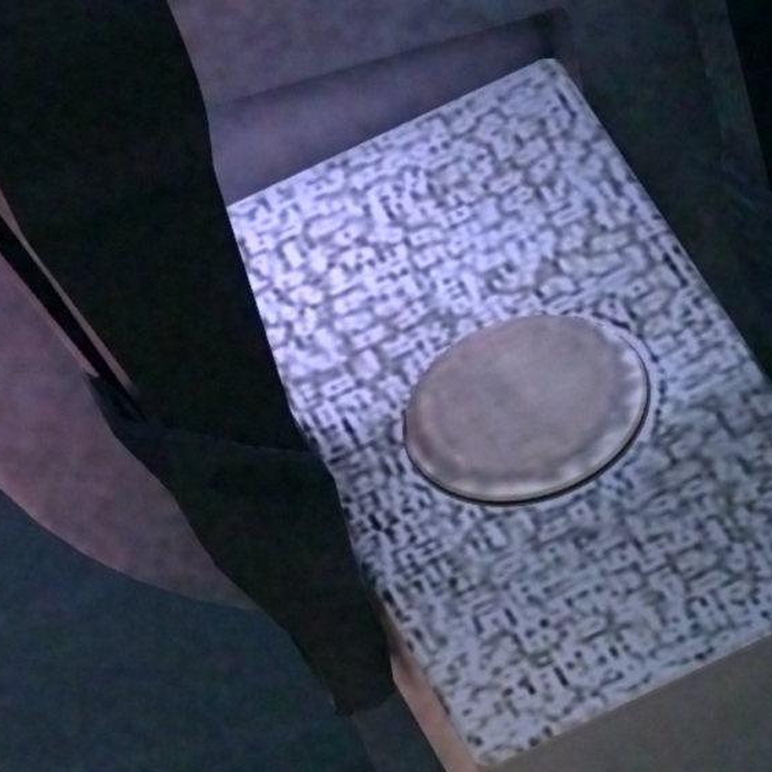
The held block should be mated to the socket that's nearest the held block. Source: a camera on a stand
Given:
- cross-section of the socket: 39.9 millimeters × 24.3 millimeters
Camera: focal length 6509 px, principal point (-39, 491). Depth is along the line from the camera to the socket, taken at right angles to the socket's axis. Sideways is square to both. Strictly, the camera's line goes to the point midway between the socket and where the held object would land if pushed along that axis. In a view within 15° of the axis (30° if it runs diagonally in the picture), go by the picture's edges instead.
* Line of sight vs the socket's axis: 28 degrees

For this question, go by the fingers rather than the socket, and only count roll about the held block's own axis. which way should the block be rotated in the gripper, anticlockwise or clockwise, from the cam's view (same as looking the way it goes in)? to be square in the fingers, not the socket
clockwise

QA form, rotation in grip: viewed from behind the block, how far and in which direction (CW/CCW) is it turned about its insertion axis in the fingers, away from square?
8° CCW

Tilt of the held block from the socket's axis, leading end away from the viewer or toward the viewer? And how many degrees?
Toward, 16 degrees

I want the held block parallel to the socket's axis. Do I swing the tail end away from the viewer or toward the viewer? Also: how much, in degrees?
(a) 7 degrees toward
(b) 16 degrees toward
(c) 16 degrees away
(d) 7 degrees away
b
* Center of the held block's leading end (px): (388, 222)
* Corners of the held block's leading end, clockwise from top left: (165, 230), (553, 48), (605, 215), (227, 392)

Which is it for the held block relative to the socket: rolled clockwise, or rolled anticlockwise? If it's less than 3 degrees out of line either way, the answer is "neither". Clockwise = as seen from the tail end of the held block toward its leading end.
Anticlockwise

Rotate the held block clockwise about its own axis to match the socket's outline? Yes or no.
Yes
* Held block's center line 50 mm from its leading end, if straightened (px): (529, 487)

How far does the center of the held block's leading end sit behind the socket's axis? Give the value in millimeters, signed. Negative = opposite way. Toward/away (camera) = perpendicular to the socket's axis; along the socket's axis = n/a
-0.5
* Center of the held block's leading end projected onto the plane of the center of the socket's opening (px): (368, 185)
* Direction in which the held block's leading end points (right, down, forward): [-0.32, -0.63, 0.71]
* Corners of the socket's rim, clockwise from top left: (119, 129), (566, 4), (614, 250), (176, 373)
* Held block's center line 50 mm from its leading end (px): (617, 598)
